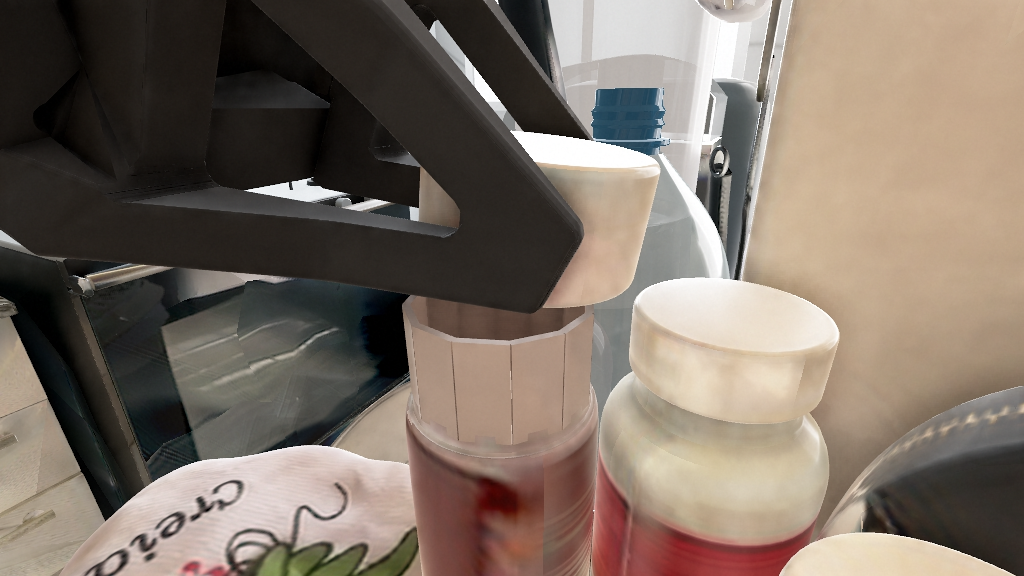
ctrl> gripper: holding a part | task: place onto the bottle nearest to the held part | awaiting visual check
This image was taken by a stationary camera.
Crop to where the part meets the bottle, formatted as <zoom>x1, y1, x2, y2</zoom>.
<zoom>320, 70, 690, 440</zoom>
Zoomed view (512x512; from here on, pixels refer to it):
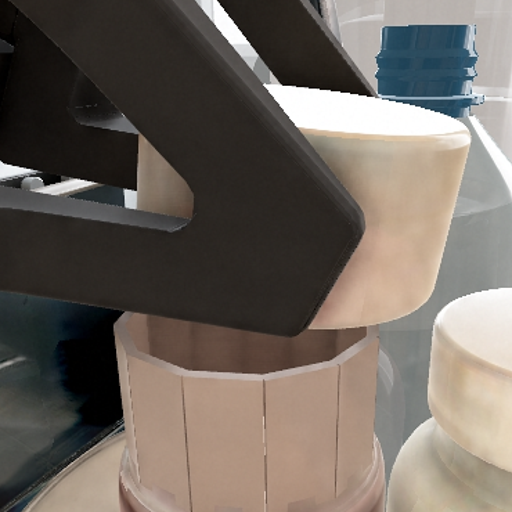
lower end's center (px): (283,267)
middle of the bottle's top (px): (247,316)
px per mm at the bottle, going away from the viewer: 3.1
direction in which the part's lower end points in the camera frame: [-0.11, 0.91, 0.41]
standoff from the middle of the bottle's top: 0.0046 m
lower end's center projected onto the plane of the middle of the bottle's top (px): (283,298)
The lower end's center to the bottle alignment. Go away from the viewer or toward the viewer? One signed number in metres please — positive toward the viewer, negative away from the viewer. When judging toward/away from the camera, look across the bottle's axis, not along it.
0.0060
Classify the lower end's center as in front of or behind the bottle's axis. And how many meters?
behind, 0.0060 m
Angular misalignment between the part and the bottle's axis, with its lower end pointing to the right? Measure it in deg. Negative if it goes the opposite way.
-7
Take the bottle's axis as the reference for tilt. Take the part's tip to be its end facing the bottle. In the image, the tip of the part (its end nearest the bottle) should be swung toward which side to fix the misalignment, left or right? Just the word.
right
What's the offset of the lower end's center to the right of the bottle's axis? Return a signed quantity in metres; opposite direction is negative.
0.0048
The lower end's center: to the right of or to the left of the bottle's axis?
right
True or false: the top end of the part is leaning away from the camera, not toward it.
False
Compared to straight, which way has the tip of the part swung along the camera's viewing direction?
Away from the camera
